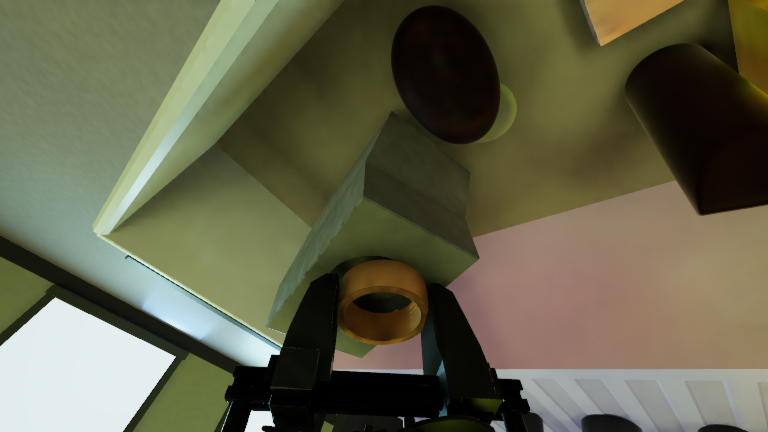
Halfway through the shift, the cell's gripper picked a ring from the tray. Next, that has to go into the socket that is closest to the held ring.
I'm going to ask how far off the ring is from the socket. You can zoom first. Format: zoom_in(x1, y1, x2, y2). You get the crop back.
zoom_in(270, 180, 480, 390)
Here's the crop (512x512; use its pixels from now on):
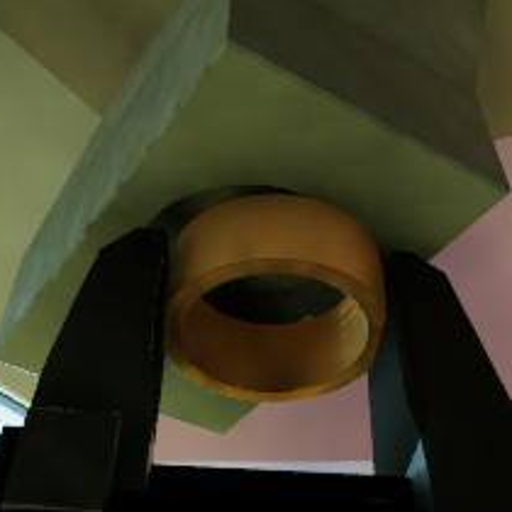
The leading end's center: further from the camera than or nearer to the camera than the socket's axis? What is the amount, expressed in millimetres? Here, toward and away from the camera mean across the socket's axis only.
0.2 mm nearer
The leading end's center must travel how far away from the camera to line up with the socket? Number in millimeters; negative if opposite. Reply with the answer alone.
0.2
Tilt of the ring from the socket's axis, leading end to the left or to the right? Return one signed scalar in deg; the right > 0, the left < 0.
0
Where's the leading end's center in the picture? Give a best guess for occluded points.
[274, 270]
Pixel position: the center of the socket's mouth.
[247, 262]
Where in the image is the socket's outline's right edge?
[355, 262]
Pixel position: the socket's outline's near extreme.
[246, 184]
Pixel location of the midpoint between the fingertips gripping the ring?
[274, 277]
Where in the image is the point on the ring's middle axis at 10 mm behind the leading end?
[274, 313]
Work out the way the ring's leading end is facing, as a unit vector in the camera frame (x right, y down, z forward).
[-0.01, -0.58, 0.82]
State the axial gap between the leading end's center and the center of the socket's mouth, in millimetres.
1.9
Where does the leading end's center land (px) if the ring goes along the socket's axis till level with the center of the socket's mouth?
[273, 262]
